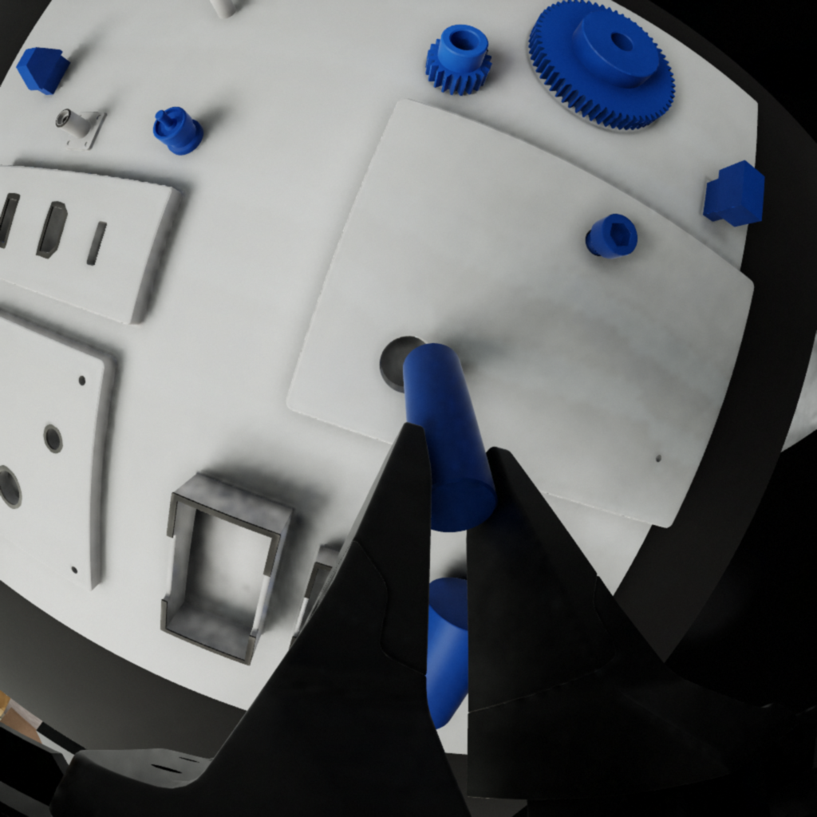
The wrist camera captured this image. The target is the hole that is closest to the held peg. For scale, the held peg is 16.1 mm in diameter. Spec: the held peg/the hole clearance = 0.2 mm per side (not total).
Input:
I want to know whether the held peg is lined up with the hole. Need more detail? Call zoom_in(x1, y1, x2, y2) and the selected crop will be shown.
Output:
zoom_in(230, 160, 610, 540)
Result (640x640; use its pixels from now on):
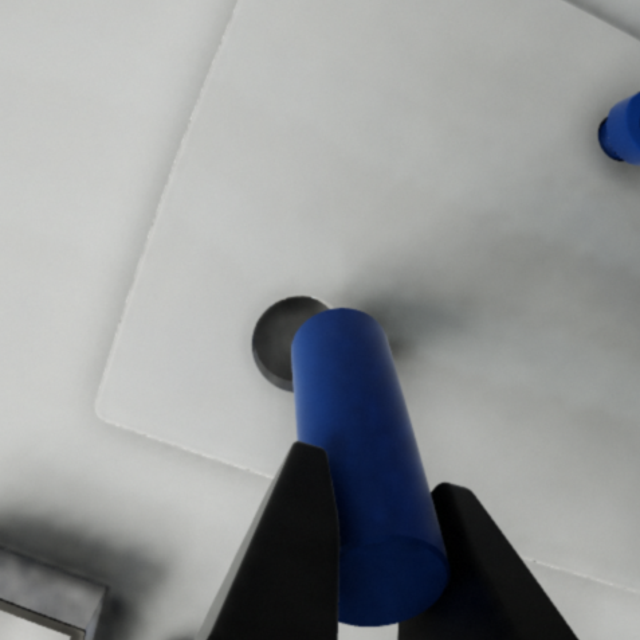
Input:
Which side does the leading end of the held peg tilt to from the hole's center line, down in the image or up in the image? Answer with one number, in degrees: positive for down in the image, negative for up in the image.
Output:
-26.6
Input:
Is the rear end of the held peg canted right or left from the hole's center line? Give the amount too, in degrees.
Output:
0.5° right
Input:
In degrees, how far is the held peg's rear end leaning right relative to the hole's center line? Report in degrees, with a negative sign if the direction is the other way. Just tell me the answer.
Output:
0.5
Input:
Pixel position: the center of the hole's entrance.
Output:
(301,344)
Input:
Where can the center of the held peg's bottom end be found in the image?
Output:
(339,349)
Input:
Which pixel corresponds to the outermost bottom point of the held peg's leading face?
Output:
(337,389)
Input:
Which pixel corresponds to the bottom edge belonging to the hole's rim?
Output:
(301,392)
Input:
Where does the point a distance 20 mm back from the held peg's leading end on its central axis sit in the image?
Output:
(352,423)
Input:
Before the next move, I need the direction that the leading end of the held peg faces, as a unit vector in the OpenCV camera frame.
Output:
[-0.05, -0.61, 0.79]
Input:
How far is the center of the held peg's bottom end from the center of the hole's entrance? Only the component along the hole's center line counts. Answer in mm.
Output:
Unclear when looking along the axis: about 0 to 10 mm. A look from the side would settle it.
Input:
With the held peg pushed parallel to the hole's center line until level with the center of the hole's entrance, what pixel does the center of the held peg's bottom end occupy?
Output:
(335,346)
